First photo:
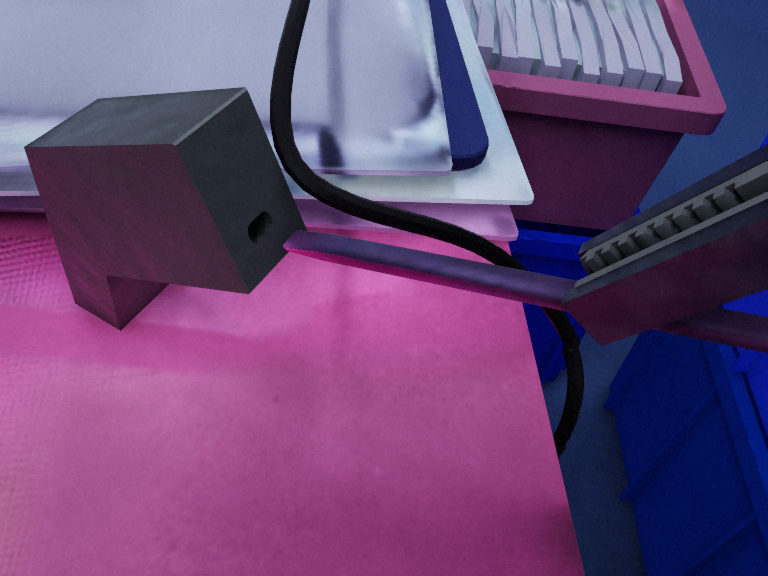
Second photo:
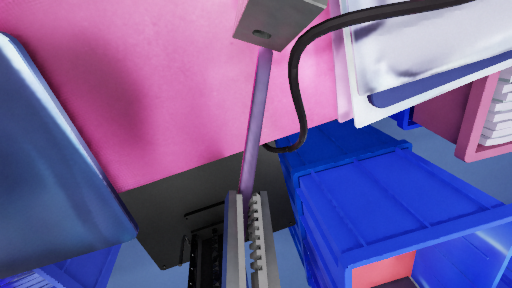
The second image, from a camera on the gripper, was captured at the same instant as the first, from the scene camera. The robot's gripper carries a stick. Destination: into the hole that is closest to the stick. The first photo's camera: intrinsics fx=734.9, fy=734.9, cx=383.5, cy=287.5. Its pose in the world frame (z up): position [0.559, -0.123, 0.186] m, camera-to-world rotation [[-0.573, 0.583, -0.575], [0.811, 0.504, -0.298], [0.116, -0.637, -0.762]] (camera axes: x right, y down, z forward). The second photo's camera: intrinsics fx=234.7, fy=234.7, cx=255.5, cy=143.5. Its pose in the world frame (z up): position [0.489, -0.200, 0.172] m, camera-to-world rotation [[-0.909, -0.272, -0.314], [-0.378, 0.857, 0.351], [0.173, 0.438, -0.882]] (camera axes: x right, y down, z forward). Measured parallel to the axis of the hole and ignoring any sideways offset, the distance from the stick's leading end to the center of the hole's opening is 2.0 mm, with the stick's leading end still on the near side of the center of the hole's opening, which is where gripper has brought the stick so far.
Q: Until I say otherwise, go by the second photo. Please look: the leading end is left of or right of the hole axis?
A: right
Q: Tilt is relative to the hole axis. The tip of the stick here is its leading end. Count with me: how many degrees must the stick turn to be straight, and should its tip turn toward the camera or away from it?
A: 12 degrees, away from the camera.
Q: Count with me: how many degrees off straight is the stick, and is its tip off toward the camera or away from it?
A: 12 degrees, toward the camera.
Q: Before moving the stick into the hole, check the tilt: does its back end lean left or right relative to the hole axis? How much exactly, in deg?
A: right, 1 degree
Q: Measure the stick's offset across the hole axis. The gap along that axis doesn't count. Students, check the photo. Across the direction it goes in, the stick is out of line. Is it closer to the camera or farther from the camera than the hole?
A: Farther
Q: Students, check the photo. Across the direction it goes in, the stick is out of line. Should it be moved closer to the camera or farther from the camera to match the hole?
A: Closer
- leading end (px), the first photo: (289, 239)
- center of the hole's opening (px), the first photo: (260, 227)
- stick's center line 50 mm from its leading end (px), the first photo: (485, 278)
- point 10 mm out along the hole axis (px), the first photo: (292, 229)
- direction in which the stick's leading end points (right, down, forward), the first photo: [-0.90, -0.19, 0.39]
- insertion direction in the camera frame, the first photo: [-0.83, -0.09, 0.55]
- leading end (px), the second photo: (266, 48)
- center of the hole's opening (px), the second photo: (261, 34)
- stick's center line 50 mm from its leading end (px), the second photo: (251, 151)
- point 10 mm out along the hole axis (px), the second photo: (258, 56)
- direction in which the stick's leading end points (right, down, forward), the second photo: [0.15, -0.98, -0.14]
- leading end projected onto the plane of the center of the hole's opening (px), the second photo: (266, 44)
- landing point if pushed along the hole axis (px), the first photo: (282, 239)
